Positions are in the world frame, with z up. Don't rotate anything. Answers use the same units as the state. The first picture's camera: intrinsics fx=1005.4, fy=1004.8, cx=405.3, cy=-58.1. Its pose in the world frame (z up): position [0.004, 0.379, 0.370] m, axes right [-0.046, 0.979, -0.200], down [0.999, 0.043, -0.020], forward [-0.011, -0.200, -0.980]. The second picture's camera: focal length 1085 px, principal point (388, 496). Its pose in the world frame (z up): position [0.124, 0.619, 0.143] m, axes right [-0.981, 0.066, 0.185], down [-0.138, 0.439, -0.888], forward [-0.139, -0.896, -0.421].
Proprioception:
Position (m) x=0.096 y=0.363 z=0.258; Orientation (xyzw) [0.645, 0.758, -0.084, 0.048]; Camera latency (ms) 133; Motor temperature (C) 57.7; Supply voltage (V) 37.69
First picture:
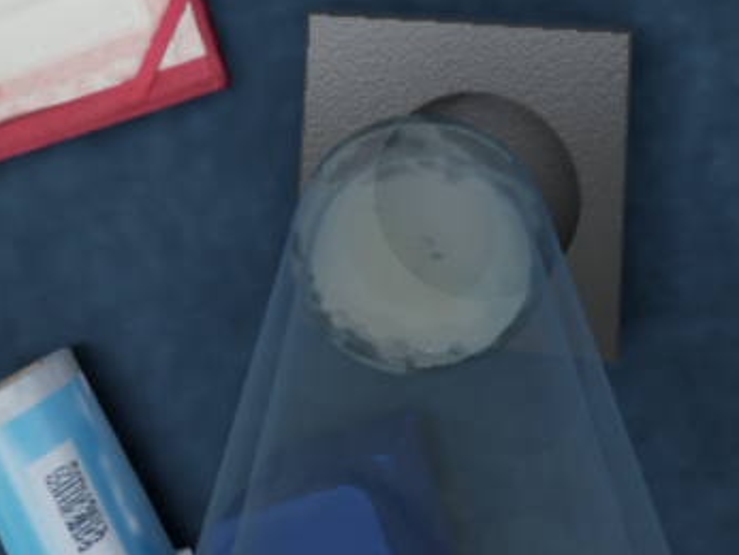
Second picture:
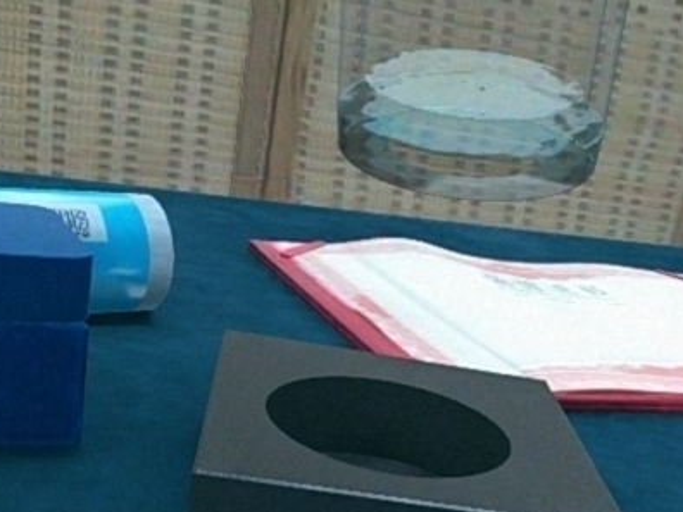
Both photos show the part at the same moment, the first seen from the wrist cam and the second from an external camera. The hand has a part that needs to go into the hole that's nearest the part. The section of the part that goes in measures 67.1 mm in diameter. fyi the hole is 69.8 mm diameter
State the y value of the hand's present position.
0.363 m
